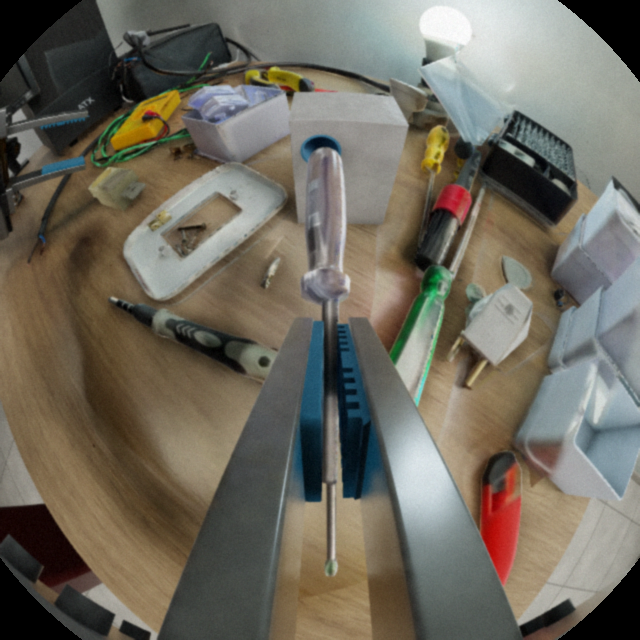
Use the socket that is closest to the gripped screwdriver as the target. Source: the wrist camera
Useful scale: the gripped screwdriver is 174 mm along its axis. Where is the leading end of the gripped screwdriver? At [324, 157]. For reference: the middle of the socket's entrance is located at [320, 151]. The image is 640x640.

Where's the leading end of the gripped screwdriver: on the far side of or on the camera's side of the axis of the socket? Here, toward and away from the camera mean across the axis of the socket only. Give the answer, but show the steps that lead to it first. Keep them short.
Leading end at [324, 157], socket at [320, 151]
Gap along the axis ≈ 12.4 mm
Pushed straight in, it lands at [324, 145]
Its miss has a component of 6.2 px towards the camera
Scale that way ≈ 1.46 px/mm
Offset = 6.2 / 1.46 = 4.2 mm
=> camera's side
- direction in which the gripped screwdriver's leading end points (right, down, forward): [0.00, -0.93, 0.36]
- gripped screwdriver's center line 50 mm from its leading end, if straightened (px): [326, 228]
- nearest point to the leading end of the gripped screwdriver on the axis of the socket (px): [321, 163]
